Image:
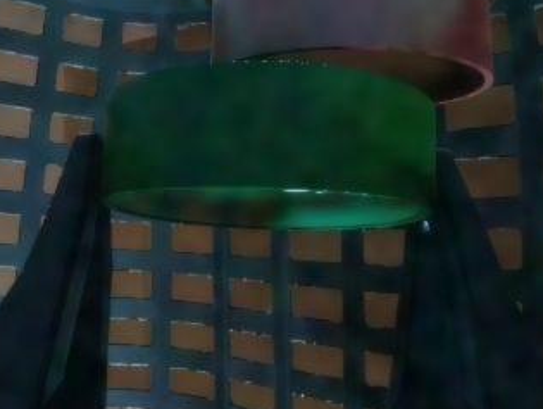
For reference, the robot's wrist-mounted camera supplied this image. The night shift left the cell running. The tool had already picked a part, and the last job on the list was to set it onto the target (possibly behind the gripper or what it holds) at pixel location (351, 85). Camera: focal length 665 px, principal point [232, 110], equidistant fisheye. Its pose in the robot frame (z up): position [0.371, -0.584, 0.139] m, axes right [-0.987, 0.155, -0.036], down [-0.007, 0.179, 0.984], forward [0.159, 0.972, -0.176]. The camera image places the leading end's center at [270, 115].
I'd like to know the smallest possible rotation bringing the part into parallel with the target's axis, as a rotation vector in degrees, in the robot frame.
[-5, 0, 0]
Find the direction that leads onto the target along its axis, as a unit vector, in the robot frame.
[0.00, 0.00, -1.00]
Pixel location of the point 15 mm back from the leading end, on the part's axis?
[268, 187]
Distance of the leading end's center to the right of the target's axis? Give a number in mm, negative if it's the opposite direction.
-16.7
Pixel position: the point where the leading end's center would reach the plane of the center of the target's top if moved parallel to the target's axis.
[271, 83]
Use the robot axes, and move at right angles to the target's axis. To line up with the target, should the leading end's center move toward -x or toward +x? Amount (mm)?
-x, 16.7 mm
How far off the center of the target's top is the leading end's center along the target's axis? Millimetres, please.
6.7 mm
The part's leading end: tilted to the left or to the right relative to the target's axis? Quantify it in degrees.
0 deg
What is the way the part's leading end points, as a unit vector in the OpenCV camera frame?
[0.04, -0.96, 0.27]
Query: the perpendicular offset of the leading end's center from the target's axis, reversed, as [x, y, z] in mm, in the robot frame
[-16.7, 1.6, 0.0]
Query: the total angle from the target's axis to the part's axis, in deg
5 deg
